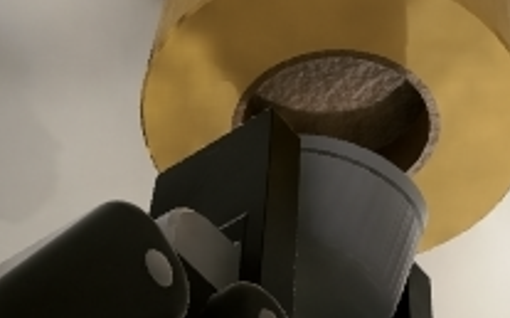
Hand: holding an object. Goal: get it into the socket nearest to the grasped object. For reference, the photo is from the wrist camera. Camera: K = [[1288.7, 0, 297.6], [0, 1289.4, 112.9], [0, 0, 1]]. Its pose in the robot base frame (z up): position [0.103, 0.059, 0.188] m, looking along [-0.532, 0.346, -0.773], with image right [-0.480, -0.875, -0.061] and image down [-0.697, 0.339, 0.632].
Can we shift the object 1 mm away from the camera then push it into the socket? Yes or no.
No. Tilt the object's rear end 16° right and 13° toward the camera, pivoting on its leading end. Then make that move, and slide it straight in.
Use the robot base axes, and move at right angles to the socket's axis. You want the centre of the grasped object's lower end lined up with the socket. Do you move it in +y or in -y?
+y
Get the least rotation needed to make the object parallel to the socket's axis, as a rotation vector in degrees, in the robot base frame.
[20, 3, 0]
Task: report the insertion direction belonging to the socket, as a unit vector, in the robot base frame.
[0.00, 0.00, -1.00]
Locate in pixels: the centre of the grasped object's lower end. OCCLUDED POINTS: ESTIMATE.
(334, 195)
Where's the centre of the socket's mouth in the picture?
(334, 130)
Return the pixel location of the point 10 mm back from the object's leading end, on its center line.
(311, 249)
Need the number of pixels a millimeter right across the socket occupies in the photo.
6.3
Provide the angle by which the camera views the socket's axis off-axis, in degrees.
40°
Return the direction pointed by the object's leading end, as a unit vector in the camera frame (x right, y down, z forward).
[0.34, -0.74, 0.58]
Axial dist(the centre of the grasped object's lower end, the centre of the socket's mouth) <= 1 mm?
No
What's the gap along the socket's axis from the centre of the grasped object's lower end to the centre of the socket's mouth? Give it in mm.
16 mm
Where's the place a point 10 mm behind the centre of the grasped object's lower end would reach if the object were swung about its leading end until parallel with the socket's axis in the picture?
(331, 242)
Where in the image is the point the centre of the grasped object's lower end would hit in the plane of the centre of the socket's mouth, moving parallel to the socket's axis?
(338, 126)
